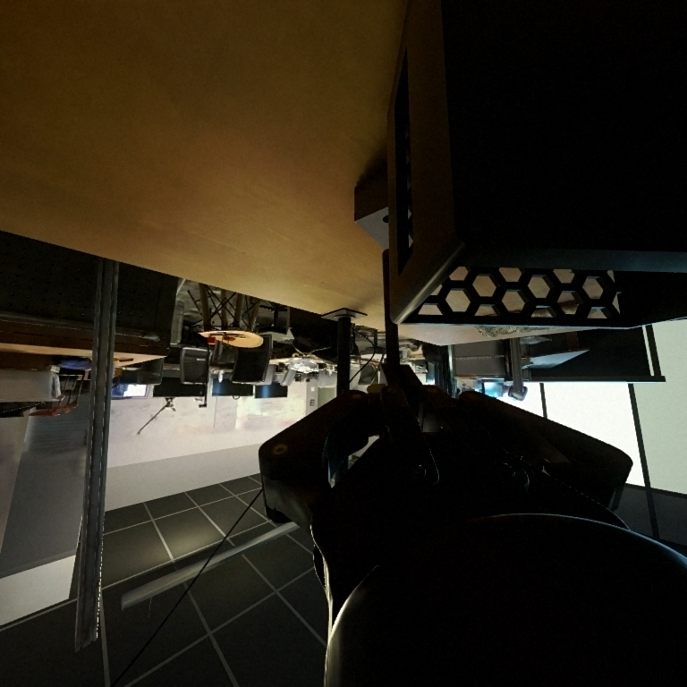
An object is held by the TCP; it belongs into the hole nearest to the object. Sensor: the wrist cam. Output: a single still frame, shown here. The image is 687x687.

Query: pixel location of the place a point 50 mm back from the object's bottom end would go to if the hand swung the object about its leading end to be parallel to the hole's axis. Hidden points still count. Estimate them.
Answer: [388, 310]
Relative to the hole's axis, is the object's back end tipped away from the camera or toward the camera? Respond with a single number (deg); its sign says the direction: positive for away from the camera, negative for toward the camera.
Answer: -8
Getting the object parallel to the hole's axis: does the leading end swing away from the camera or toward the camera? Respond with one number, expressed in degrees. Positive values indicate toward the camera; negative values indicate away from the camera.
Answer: 8
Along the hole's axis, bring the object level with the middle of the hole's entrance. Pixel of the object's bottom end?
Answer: [387, 219]
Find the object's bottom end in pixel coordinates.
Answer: [387, 251]
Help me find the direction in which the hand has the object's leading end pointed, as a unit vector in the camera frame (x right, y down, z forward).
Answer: [0.01, -0.95, 0.31]
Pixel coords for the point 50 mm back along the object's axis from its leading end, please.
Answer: [390, 307]
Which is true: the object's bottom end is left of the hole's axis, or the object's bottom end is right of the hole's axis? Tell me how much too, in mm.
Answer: left, 2 mm
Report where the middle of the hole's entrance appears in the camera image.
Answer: [389, 218]
